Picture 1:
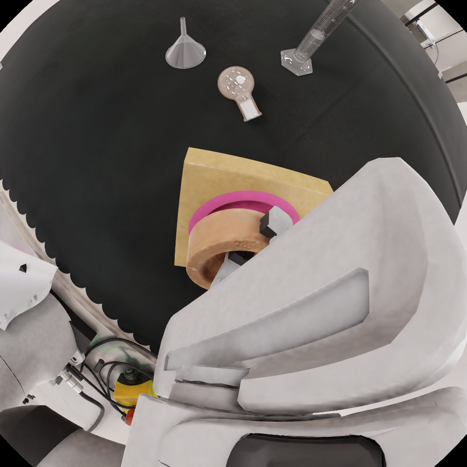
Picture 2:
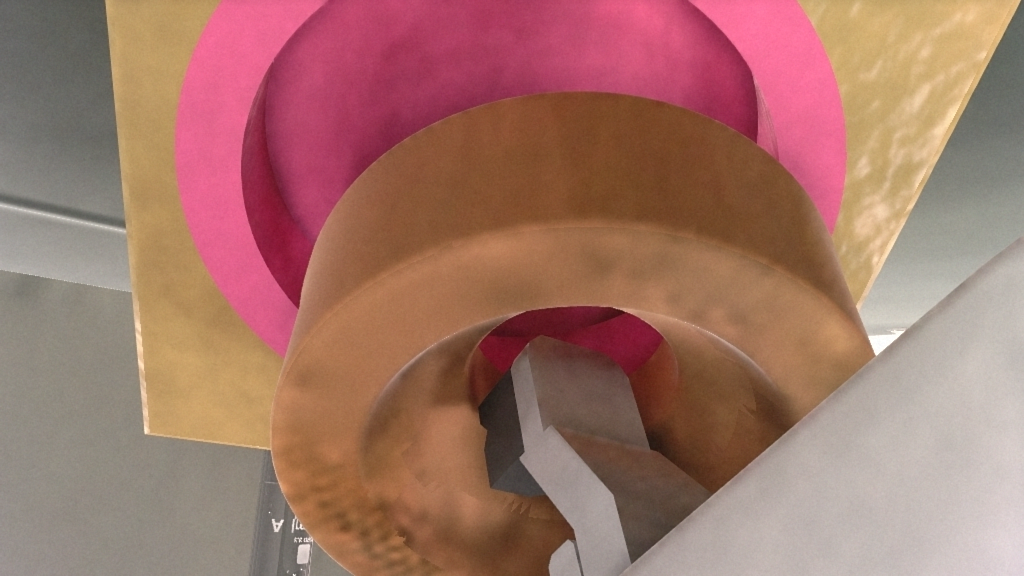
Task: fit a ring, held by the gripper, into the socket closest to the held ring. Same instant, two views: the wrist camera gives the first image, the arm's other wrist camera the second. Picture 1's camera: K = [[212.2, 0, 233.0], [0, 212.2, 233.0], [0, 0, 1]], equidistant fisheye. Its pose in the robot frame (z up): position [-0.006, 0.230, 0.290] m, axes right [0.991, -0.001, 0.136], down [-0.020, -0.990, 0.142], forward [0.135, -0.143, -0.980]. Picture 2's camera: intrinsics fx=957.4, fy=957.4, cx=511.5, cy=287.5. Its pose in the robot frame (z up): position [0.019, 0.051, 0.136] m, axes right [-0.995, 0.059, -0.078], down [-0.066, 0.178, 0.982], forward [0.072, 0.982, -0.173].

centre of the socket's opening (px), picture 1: [245, 235]
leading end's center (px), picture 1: [236, 242]
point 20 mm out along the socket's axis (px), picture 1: [246, 252]
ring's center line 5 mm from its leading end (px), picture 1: [236, 247]
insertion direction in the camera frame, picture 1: [-0.02, -0.76, 0.65]
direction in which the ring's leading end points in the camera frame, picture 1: [-0.02, -0.75, 0.66]
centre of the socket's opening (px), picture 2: [509, 209]
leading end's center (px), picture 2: [569, 322]
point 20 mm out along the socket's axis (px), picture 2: [507, 286]
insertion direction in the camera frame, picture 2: [0.01, -0.62, 0.78]
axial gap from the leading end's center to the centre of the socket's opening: 17 mm
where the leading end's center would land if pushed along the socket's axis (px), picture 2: [565, 257]
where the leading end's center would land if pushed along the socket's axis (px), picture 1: [236, 227]
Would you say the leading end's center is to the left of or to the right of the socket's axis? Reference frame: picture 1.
left
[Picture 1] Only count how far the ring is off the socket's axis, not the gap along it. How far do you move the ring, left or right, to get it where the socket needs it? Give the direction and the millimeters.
8 mm right
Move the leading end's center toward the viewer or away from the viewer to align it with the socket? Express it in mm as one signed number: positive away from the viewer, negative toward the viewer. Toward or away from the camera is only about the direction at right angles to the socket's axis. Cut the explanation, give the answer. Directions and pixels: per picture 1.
+11
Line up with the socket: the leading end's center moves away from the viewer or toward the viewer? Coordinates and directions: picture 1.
away
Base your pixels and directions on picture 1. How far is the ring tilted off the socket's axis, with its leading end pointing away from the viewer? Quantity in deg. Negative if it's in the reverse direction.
+1
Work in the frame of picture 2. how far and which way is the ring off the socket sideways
9 mm right
